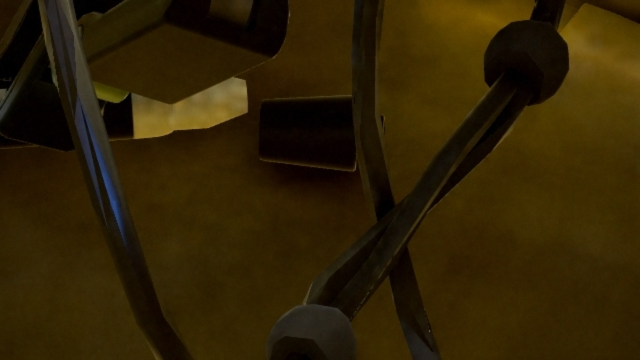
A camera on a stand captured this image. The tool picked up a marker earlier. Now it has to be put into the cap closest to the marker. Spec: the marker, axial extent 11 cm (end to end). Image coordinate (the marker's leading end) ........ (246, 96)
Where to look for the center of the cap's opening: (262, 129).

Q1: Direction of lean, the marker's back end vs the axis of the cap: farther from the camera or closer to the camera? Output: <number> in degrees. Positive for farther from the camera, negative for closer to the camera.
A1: -8
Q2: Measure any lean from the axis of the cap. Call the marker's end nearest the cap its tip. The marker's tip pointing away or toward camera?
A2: away
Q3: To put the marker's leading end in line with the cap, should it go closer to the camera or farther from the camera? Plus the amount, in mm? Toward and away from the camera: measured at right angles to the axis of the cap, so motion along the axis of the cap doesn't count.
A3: Can't tell exactly from this view: somewhere between 5.0 mm closer and 10.0 mm farther. A closer look or another angle would help.
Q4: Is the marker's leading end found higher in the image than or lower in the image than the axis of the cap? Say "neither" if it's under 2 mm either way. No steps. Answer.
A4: higher
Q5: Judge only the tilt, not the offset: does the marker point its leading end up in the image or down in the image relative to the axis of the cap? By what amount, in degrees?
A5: up, 6 deg
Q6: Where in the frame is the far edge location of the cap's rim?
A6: (264, 129)
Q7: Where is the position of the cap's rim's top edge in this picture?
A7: (263, 100)
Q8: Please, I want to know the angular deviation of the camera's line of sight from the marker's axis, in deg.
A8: 86 deg
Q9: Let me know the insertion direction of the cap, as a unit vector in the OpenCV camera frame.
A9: [1.00, 0.04, -0.05]
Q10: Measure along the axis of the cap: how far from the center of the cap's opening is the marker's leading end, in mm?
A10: 4.3 mm
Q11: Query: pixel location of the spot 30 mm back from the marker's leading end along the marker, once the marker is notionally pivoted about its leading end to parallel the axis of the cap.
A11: (126, 91)
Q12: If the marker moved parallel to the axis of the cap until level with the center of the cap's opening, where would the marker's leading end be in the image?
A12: (263, 96)
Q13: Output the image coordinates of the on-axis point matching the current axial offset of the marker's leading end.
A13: (245, 129)
